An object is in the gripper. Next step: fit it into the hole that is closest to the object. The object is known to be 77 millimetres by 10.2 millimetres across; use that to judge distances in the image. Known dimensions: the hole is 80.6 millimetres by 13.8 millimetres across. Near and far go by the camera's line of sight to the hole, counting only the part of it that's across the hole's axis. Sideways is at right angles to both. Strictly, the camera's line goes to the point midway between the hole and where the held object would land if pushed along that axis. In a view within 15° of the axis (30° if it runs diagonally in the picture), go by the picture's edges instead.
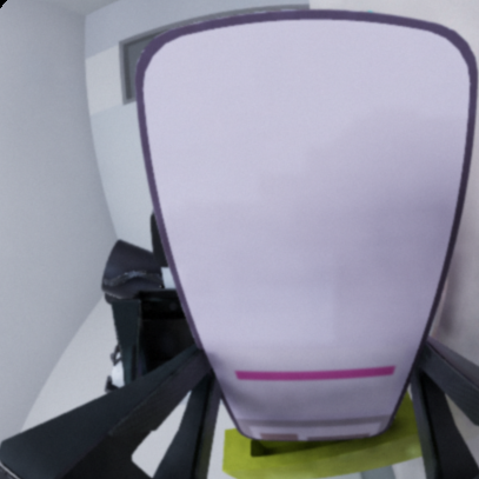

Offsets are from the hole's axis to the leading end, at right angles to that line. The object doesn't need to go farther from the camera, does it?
Yes, it does.
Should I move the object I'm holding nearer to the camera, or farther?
I should move it farther.
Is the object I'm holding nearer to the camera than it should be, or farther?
It's nearer than it should be.
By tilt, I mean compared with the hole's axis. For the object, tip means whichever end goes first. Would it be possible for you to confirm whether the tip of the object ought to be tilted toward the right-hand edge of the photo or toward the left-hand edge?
It ought to be tilted toward the right-hand edge.
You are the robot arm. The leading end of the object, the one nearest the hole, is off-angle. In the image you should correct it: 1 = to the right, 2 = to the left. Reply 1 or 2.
1
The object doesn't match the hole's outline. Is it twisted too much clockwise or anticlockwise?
clockwise
